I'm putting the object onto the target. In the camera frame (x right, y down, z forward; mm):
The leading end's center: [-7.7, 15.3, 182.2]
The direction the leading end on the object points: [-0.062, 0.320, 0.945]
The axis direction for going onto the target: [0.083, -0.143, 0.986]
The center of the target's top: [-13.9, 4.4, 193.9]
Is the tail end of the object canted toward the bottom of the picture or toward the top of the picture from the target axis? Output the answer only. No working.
Up
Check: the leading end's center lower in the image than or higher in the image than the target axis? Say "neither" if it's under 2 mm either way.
Lower
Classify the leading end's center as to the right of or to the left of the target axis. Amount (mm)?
Right, 7.3 mm
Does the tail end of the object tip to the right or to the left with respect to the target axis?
Right
